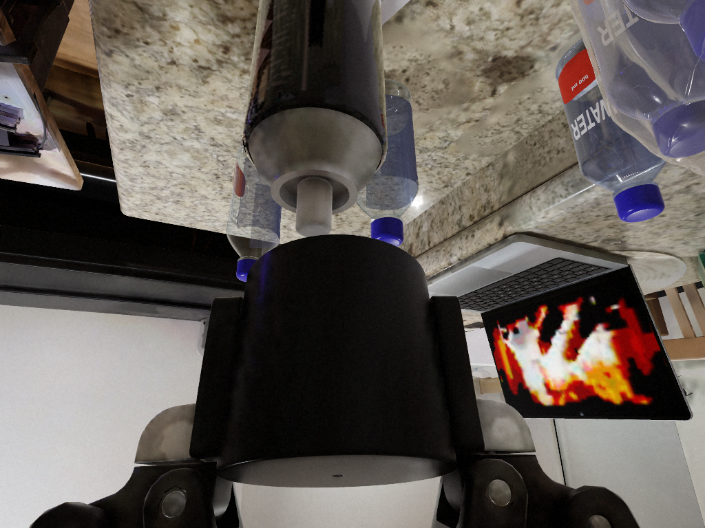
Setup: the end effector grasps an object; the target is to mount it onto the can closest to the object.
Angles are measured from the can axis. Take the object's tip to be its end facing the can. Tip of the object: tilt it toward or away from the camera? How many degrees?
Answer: Toward, 15°
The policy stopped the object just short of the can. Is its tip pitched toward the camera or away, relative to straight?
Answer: Its tip is pitched away from the camera.
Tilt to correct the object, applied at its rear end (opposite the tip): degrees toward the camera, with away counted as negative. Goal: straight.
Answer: -15°
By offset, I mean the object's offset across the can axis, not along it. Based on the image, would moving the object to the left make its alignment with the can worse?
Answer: No
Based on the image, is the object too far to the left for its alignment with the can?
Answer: No
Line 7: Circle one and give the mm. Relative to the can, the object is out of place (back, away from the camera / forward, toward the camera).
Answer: Forward, toward the camera, 8 mm
